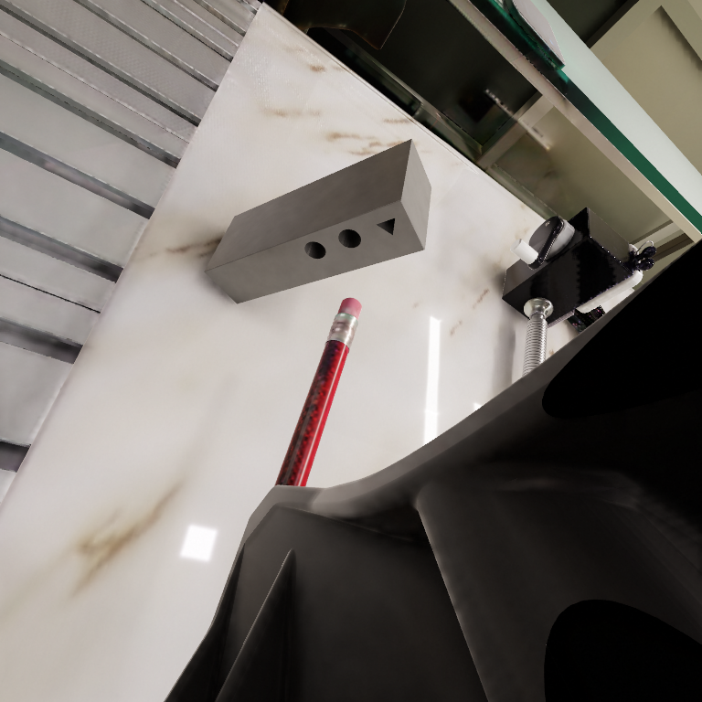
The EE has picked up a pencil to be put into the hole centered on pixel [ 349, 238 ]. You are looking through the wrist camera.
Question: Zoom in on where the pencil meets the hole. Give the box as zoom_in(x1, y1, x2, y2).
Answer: zoom_in(250, 170, 470, 390)
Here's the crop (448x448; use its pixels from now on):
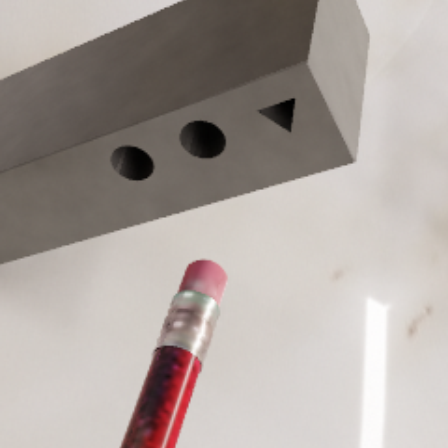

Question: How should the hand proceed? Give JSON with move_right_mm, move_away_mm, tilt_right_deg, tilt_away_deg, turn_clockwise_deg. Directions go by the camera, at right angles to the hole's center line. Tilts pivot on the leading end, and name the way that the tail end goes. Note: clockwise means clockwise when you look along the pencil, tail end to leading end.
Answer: {"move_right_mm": -6.6, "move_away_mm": -0.4, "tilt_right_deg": 4, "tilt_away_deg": 0, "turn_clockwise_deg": 0}
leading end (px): (208, 271)
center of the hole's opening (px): (202, 140)
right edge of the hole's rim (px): (225, 146)
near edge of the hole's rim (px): (207, 121)
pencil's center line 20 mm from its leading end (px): (175, 365)
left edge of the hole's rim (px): (179, 133)
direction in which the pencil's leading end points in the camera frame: [0.25, -0.79, 0.57]
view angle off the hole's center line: 41°
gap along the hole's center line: 30.7 mm
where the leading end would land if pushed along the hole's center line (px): (236, 150)
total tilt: 4°
